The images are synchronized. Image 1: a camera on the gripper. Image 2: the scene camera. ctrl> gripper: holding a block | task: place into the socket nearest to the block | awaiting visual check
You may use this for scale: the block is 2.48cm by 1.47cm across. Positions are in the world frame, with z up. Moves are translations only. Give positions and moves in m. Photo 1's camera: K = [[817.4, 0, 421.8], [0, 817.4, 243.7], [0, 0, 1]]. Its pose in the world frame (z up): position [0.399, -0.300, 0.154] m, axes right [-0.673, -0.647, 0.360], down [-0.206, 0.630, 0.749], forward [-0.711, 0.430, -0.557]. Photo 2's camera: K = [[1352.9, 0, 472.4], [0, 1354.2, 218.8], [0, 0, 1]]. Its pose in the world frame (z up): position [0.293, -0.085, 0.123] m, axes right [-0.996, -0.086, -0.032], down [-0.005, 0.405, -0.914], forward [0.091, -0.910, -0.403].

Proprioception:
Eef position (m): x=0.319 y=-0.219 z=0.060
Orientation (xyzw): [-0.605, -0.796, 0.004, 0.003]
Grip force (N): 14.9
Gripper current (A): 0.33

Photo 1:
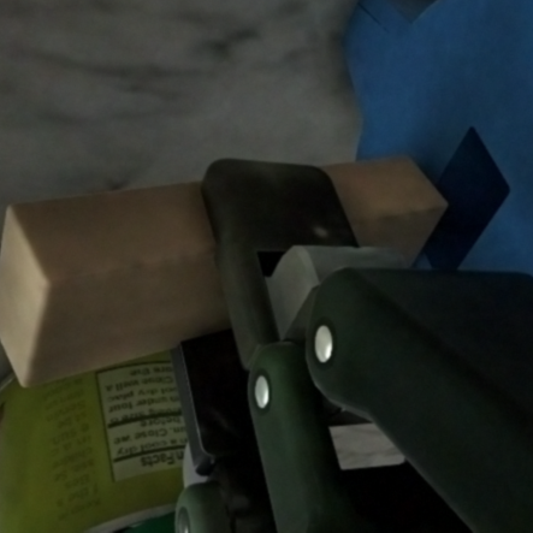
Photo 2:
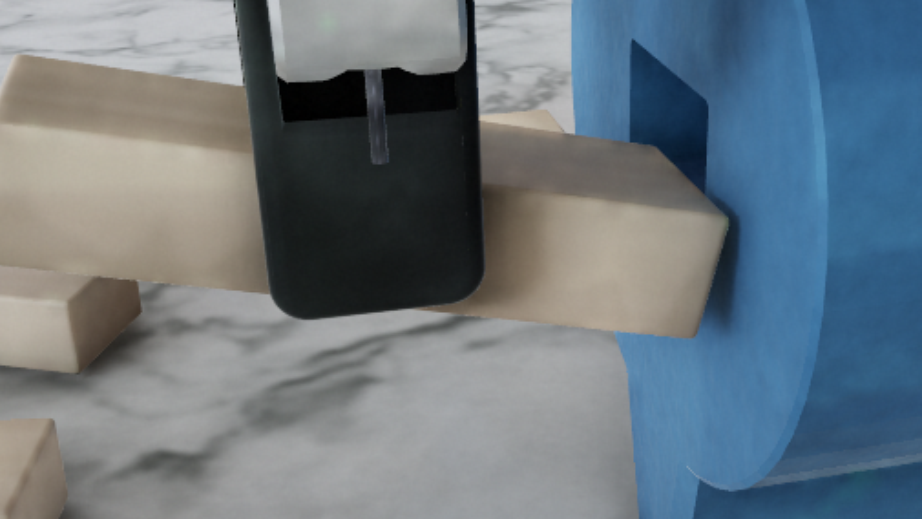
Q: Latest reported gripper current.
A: 0.33 A
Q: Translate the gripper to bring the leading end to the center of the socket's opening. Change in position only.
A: x=0.001 y=-0.013 z=0.008
